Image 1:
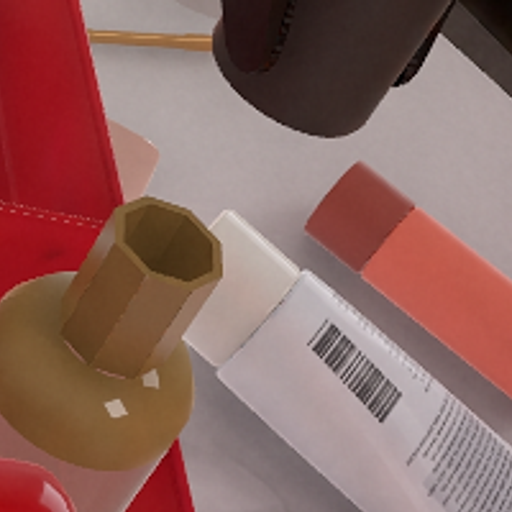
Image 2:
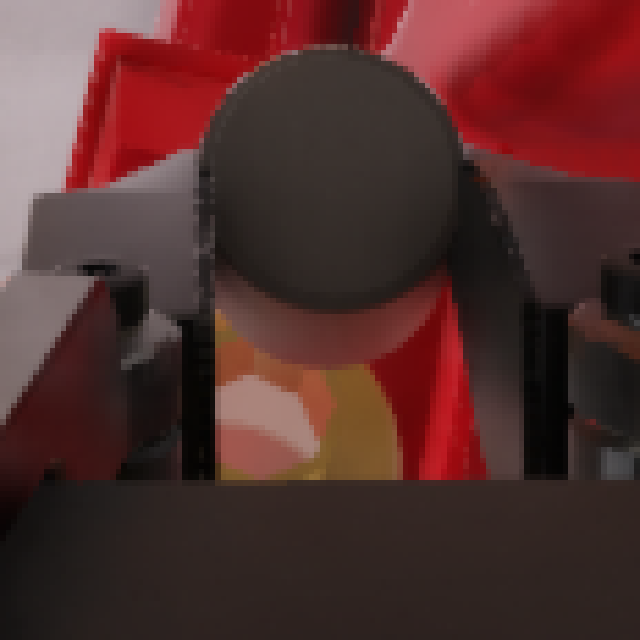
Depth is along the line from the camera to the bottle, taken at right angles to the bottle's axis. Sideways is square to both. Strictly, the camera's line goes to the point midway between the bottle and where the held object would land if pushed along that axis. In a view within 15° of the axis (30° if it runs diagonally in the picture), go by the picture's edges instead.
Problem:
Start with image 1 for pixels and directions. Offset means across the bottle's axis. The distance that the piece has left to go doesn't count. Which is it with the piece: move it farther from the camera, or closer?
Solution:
Move it farther from the camera, 6.8 mm.
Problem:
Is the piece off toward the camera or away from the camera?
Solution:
toward the camera
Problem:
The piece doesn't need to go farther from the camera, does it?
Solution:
Yes, it does.
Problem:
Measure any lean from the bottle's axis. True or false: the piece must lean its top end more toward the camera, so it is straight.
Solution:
True
